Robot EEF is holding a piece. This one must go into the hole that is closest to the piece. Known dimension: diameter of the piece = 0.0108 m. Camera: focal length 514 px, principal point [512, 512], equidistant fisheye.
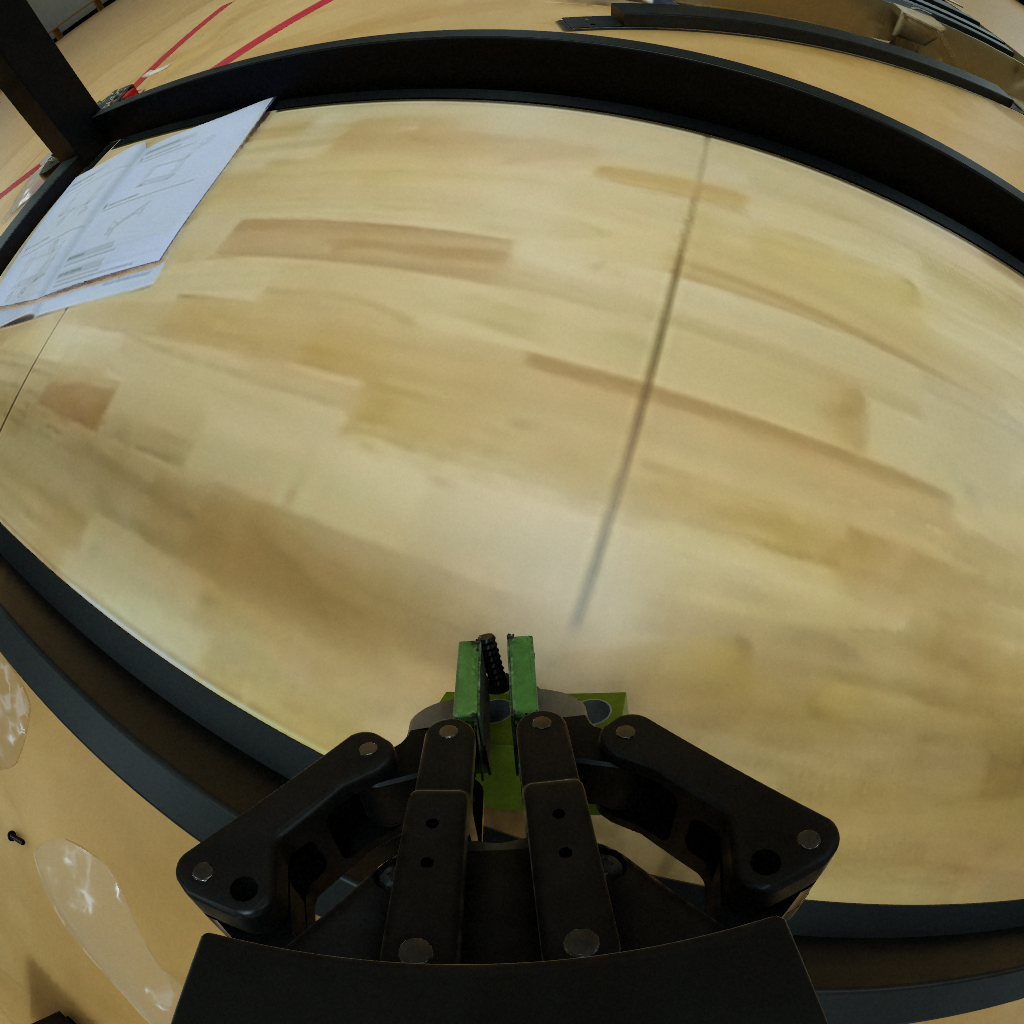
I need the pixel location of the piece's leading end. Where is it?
[500, 690]
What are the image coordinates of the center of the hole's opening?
[494, 710]
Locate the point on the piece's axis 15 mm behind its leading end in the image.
[489, 649]
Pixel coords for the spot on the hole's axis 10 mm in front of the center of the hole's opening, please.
[488, 687]
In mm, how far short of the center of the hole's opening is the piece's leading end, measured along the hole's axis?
11.4 mm
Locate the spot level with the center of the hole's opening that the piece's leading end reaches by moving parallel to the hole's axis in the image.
[507, 717]
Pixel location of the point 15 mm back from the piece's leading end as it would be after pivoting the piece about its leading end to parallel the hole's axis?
[490, 651]
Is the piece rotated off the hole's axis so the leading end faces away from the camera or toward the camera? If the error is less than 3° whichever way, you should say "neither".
toward
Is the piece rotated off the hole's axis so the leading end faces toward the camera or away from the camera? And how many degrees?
toward, 6°
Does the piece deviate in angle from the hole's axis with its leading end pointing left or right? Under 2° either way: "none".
none
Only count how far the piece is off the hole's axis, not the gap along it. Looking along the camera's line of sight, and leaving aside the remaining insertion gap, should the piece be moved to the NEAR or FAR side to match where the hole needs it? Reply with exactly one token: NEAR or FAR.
FAR
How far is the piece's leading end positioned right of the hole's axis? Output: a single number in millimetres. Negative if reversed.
3.7
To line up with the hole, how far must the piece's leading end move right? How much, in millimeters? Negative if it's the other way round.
-3.7
